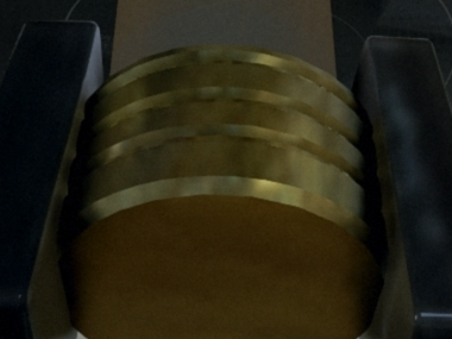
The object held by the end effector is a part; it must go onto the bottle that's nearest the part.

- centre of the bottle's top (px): (223, 107)
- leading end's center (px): (225, 156)
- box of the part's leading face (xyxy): [73, 43, 375, 244]
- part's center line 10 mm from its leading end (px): (222, 236)
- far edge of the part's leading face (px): (223, 244)
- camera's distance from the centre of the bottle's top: 8.8 cm
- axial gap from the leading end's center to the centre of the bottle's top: 0.0063 m
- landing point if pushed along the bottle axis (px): (226, 104)
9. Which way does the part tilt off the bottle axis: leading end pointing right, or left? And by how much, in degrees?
1.4° right
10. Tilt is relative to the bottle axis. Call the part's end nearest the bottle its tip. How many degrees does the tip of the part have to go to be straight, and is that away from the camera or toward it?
12.7°, toward the camera
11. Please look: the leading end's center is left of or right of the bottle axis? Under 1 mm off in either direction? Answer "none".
none
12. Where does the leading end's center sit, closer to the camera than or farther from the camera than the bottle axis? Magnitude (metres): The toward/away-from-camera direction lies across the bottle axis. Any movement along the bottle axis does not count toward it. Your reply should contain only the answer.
0.0005 m closer
